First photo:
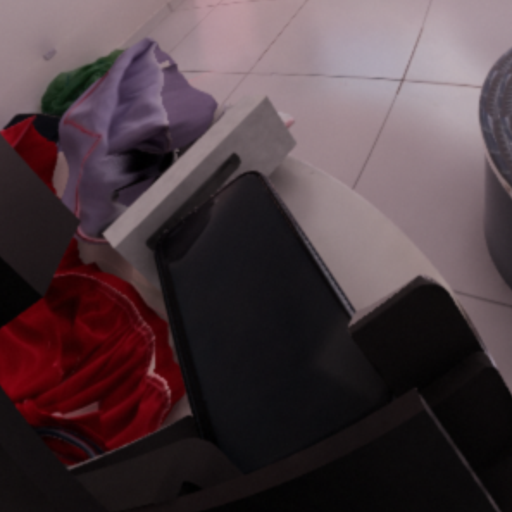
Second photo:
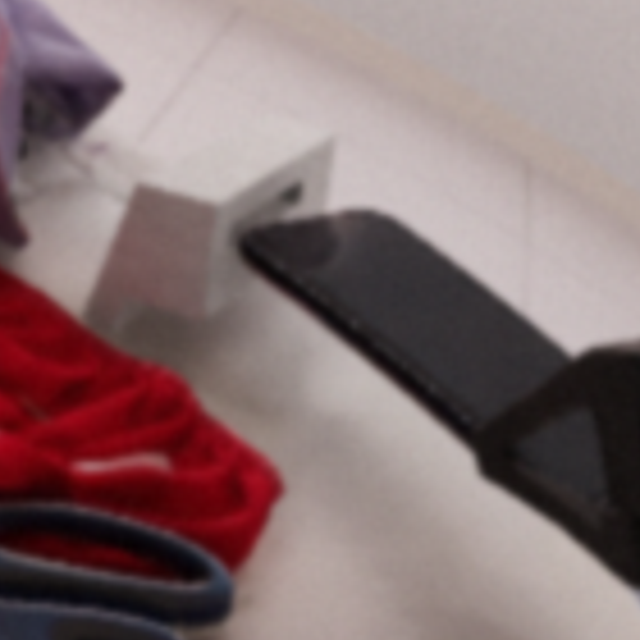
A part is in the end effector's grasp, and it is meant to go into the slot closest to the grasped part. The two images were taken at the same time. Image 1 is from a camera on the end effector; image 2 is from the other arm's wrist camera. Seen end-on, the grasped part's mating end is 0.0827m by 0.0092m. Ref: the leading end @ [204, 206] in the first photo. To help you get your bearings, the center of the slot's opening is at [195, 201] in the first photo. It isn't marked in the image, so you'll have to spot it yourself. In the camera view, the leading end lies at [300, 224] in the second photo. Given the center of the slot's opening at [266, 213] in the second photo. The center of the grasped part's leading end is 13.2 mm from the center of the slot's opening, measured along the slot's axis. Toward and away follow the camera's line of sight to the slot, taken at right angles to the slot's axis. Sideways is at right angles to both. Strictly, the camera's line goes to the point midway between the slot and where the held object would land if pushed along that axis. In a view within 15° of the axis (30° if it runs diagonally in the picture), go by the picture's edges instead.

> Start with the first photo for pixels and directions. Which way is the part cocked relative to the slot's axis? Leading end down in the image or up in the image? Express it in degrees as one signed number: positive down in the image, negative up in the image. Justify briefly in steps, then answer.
Leading end at [204, 206]
50 mm back along its center line: [227, 263]
If it were straight, that would be at [250, 228]
The difference has a component of 42.2 px down in the image
At about 1.95 px/mm, that's 42.2 / 1.95 = 21.6 mm
Its rear end leans asin(21.6 / 50) = 26° that way, so its leading end points up in the image
Final answer: -26
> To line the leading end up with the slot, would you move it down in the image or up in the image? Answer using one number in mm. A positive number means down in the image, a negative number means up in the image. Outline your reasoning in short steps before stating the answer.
Leading end at [204, 206], slot at [195, 201]
Gap along the axis ≈ 13.2 mm
Pushed straight in, it lands at [194, 201]
Its miss has a component of 0.4 px down in the image
Scale that way ≈ 1.56 px/mm
Offset = 0.4 / 1.56 = 0.3 mm
Final answer: -0.3
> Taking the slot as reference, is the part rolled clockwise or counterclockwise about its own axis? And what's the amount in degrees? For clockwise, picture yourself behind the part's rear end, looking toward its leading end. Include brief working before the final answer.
Across its leading end, its midline runs from [165, 236] to [245, 174]
Matched to the slot, that would run from [161, 233] to [248, 177]
So it's rolled about 6° counterclockwise
Final answer: 6° counterclockwise
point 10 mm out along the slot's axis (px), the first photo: [202, 205]
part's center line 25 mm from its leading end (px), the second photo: [350, 260]
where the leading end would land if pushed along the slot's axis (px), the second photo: [266, 213]
